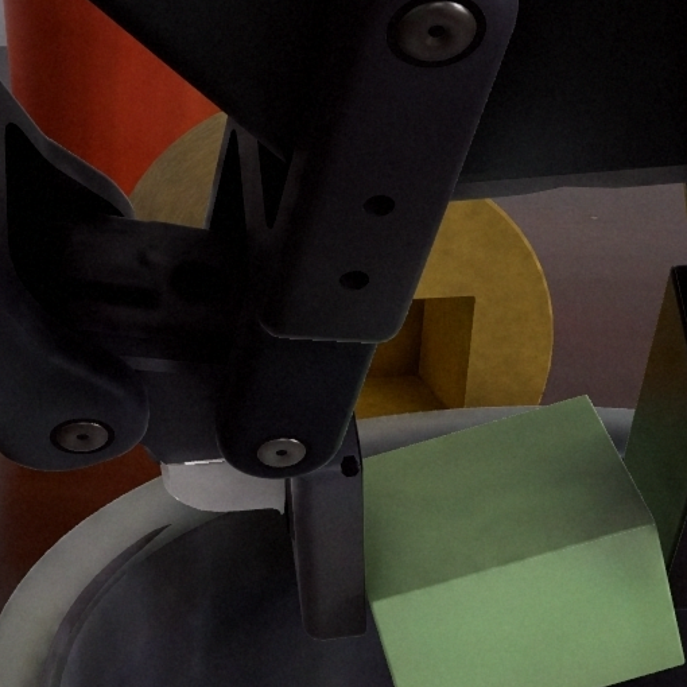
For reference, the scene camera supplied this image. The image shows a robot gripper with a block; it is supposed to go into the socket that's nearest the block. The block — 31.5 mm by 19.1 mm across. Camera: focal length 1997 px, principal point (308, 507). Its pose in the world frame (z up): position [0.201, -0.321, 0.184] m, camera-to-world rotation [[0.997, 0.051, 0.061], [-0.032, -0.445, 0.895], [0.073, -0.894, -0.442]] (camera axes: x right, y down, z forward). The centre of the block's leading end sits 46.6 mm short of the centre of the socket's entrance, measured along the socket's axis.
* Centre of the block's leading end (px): (477, 496)
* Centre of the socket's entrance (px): (362, 368)
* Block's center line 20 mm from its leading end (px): (509, 580)
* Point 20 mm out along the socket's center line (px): (409, 425)
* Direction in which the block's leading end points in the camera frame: [-0.11, -0.48, 0.87]
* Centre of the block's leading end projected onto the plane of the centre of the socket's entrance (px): (357, 352)
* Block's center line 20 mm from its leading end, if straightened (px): (541, 573)
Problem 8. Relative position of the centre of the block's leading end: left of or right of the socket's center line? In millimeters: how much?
0.8 mm left
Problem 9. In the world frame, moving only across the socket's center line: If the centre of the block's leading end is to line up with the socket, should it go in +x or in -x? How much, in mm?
0.9 mm +x
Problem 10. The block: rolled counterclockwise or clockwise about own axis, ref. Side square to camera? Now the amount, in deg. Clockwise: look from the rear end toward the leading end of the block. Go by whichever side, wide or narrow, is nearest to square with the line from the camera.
5 deg clockwise
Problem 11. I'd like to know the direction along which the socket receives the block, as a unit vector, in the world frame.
[-0.26, 0.96, 0.00]
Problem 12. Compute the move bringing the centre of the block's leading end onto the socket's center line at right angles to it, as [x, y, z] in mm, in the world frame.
[0.9, 0.3, -2.5]
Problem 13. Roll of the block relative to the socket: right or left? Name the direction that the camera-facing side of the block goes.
Left
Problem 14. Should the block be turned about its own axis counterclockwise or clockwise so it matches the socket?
Clockwise
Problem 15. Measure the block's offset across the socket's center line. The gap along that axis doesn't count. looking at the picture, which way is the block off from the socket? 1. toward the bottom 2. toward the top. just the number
2
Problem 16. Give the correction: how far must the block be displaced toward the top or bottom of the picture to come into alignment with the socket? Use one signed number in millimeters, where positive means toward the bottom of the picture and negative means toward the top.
+2.6 mm
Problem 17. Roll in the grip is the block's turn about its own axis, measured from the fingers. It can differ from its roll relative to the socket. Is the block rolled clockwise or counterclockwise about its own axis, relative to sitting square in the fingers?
Counterclockwise
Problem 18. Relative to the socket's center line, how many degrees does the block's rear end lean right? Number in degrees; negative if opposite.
-11
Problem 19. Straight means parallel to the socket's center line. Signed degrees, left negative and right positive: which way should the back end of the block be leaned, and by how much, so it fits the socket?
+11°
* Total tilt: 11 deg
